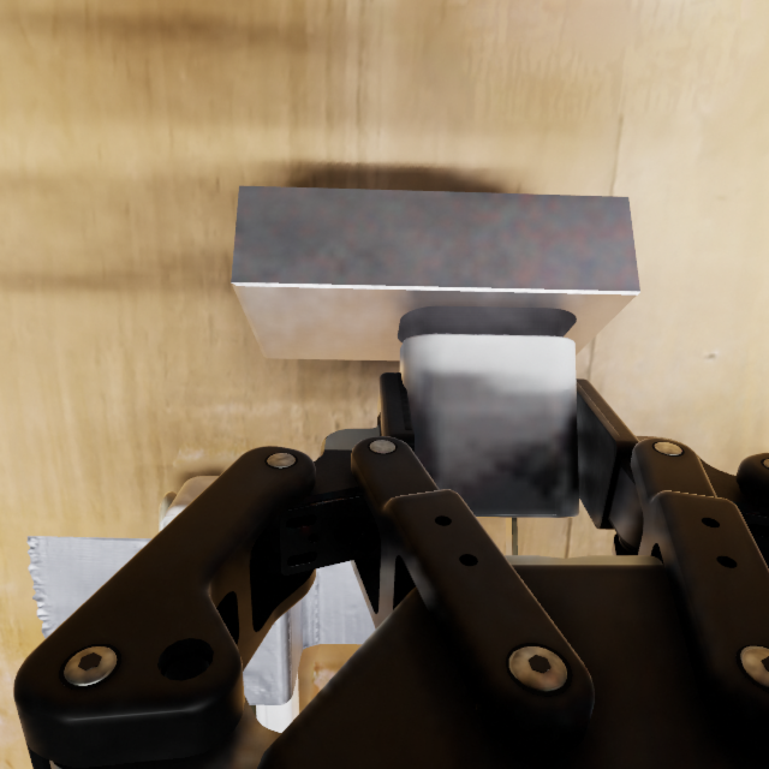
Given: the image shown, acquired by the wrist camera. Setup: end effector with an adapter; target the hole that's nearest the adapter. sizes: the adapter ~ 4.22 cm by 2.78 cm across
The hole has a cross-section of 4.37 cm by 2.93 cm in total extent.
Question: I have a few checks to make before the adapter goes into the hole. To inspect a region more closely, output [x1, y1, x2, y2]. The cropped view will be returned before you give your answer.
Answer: [360, 220, 680, 540]
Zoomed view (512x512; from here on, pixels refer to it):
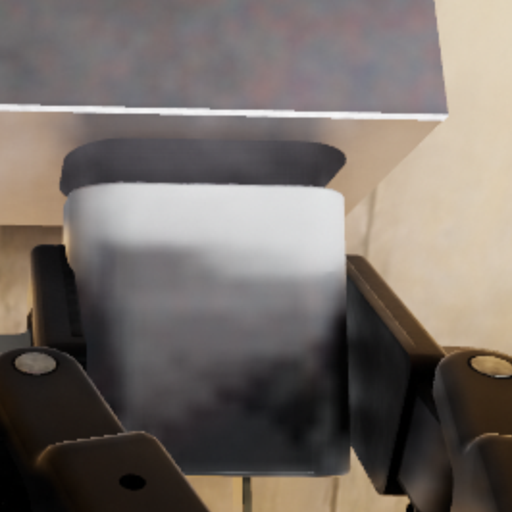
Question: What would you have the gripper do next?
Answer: Tilt the adapter's rear end 9° toward the camera, pivoting on its leading end. Then slide it straight in.
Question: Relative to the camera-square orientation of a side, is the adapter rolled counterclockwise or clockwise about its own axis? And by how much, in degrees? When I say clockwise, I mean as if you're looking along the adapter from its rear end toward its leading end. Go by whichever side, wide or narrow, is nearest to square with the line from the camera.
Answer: Clockwise, 12°
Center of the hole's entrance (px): (197, 176)
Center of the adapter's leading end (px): (198, 200)
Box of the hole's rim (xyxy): [60, 137, 346, 209]
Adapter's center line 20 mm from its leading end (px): (199, 326)
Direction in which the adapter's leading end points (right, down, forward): [0.01, -0.99, 0.12]
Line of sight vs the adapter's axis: 79°
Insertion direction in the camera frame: [0.00, -0.96, 0.29]
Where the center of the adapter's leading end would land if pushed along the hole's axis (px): (197, 175)
